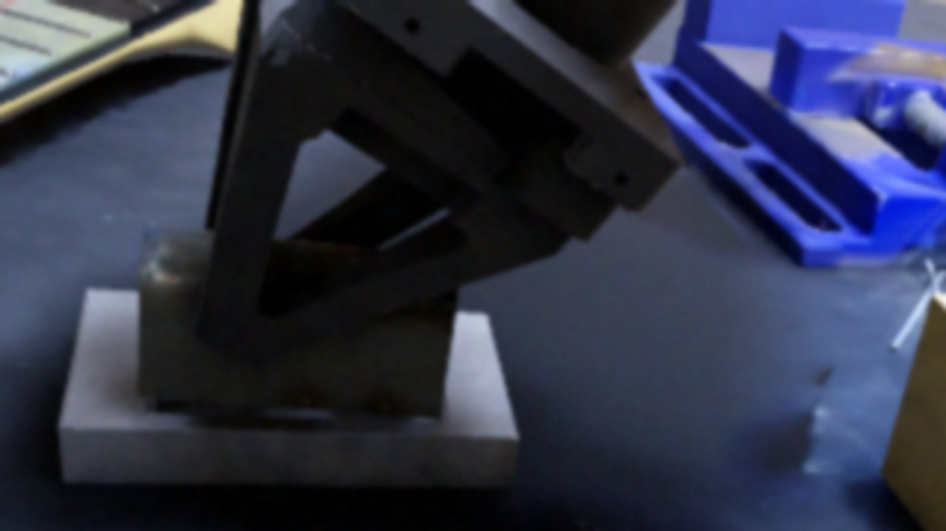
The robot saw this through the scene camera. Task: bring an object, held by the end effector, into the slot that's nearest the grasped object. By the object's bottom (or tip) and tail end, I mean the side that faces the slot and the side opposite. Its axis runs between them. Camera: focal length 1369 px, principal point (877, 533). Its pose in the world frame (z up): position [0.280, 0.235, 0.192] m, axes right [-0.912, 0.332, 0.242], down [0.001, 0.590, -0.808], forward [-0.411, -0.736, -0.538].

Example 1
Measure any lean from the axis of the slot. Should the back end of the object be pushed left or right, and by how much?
Left, 3°
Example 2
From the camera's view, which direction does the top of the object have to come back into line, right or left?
Left
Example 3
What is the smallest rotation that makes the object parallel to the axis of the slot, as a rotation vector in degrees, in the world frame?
[3, 3, 0]
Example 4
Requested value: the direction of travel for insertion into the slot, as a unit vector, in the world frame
[0.00, 0.00, -1.00]
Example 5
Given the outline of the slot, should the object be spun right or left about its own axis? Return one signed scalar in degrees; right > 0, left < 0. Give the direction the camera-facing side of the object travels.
0
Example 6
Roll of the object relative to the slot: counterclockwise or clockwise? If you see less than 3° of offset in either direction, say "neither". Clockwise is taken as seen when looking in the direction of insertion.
neither
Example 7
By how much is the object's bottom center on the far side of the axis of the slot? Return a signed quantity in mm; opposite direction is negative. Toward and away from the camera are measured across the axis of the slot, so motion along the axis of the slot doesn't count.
-2
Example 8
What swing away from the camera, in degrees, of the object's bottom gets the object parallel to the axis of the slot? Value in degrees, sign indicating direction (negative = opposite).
-3
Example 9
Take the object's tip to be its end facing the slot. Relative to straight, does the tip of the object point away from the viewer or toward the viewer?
away
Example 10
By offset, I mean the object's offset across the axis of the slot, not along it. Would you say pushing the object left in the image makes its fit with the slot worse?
Yes
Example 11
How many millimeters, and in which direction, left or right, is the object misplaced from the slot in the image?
2 mm, left
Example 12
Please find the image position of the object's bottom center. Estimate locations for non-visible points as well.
(296, 385)
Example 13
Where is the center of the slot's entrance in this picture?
(303, 394)
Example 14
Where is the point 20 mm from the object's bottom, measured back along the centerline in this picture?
(302, 310)
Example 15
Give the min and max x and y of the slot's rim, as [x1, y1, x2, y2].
[144, 364, 452, 422]
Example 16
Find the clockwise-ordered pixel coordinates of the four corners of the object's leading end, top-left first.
(143, 349), (434, 374), (442, 420), (138, 398)
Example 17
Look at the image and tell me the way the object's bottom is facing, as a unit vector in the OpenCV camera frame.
[-0.31, 0.78, 0.55]
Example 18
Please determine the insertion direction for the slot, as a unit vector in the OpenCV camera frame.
[-0.24, 0.81, 0.54]
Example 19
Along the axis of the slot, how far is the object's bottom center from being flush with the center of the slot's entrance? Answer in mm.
3 mm
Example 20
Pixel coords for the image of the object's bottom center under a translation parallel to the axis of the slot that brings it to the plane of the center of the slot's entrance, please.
(295, 397)
